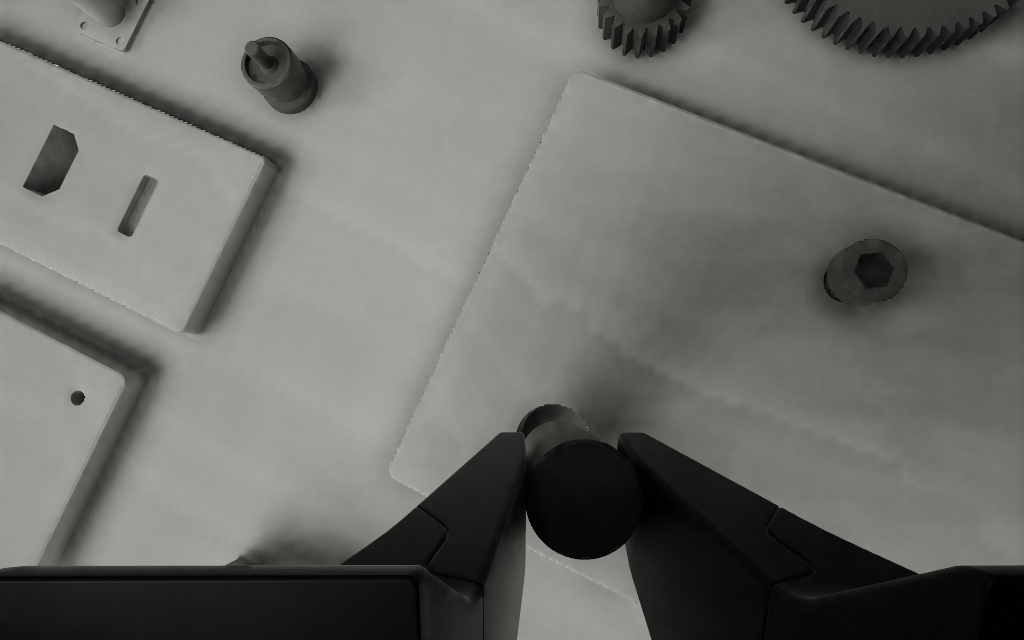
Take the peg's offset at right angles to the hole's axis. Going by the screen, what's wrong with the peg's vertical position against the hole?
It's low

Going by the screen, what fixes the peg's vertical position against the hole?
Bring it higher

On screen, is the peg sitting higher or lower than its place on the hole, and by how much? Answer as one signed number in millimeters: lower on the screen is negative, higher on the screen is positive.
-2.7 mm

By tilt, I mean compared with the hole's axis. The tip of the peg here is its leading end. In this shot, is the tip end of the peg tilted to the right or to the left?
It's tilted to the left.

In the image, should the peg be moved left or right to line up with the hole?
Left
